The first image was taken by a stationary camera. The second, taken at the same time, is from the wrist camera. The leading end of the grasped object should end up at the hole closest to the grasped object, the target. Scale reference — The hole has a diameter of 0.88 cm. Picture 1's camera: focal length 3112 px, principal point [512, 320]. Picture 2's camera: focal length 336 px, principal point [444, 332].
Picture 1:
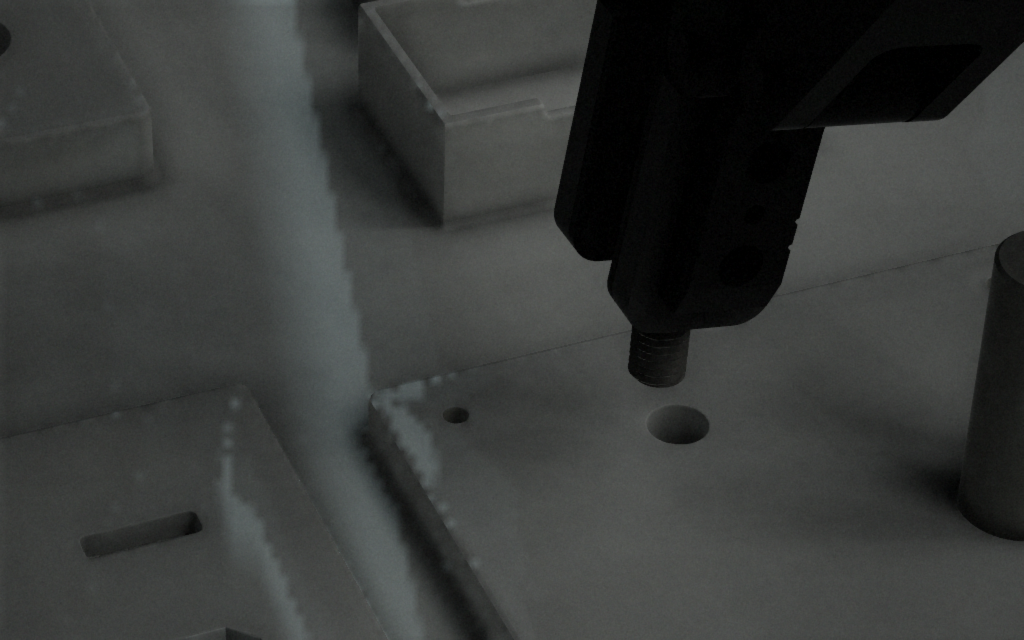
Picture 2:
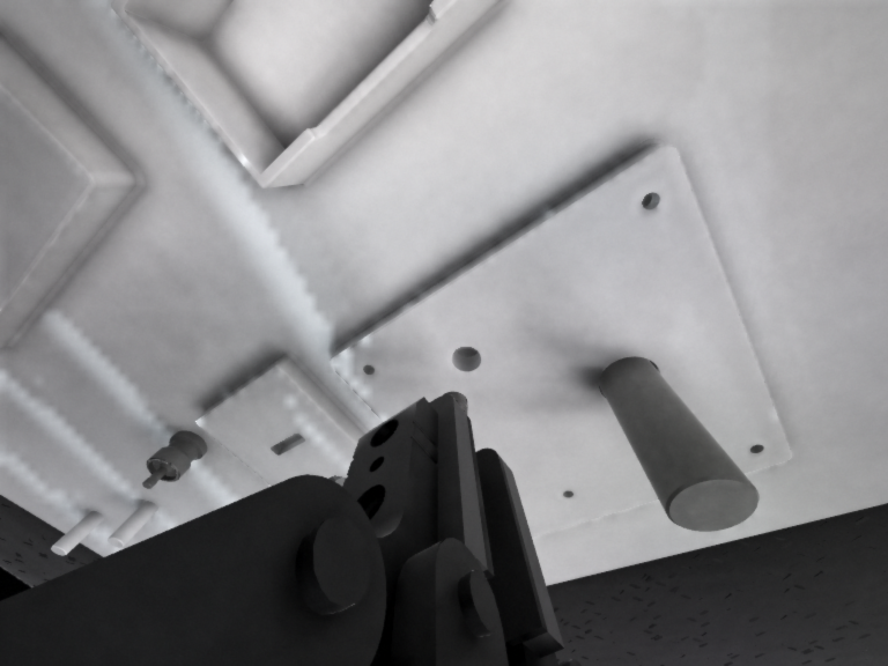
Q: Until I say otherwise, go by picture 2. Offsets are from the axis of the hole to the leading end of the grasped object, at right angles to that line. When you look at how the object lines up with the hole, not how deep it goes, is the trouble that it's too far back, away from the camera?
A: Yes
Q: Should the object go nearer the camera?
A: Yes
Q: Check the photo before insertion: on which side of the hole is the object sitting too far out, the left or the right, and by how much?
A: The left, 2.4 mm
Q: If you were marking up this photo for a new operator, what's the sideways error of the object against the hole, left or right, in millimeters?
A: Left, 2.4 mm
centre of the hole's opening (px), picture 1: [677, 423]
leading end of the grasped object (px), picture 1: [656, 371]
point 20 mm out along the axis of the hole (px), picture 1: [686, 314]
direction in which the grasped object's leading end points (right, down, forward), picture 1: [-0.06, 0.81, 0.58]
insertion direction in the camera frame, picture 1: [-0.03, 0.79, 0.61]
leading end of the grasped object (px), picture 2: [453, 403]
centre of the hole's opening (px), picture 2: [466, 359]
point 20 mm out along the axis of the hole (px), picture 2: [462, 400]
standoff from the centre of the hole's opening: 13.8 mm
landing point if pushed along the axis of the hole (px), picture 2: [456, 375]
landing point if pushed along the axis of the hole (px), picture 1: [650, 447]
